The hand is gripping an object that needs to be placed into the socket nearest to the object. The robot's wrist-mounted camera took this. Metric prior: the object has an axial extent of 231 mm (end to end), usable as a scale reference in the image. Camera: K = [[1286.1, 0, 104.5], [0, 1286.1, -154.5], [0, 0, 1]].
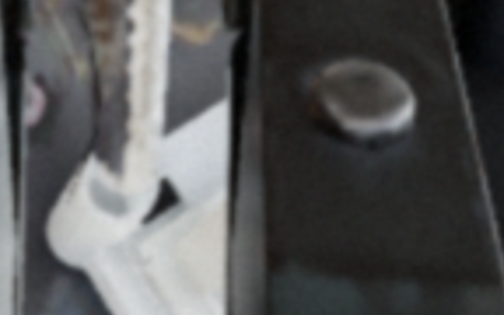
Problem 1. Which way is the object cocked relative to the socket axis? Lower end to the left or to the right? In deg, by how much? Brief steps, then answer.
Lower end at (127, 162)
50 mm back along its center line: (127, 94)
If it were straight, that would be at (175, 97)
The difference has a component of 47.5 px to the left
At about 4.7 px/mm, that's 47.5 / 4.7 = 10.1 mm
Its tail end leans asin(10.1 / 50) = 12° that way, so its lower end points to the right
So: Right, 12 deg
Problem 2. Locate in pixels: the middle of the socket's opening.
(118, 182)
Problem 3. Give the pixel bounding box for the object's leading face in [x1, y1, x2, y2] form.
[95, 131, 159, 194]
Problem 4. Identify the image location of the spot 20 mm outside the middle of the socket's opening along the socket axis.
(135, 160)
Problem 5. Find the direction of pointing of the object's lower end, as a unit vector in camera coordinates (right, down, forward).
[0.02, 0.50, 0.87]
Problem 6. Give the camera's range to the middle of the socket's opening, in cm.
32.9 cm
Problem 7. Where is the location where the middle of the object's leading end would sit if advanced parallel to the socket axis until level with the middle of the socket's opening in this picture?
(120, 172)
